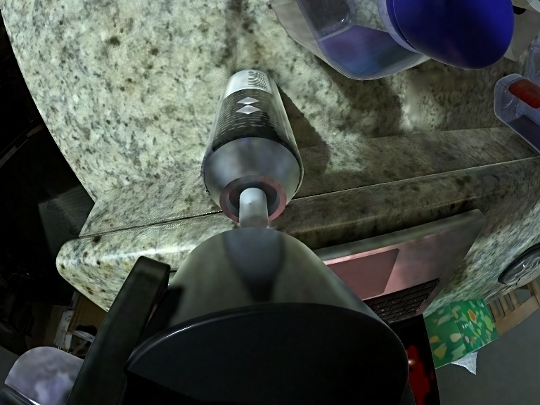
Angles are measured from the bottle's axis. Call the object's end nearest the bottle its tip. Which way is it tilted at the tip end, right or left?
left

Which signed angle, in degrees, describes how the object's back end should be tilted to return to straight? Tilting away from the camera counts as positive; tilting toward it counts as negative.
+37°

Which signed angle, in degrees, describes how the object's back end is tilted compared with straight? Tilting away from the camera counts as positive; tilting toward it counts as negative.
-37°

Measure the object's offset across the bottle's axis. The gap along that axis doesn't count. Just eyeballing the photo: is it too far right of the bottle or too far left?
It's too far left.

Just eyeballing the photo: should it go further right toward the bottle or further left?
It should go further right.
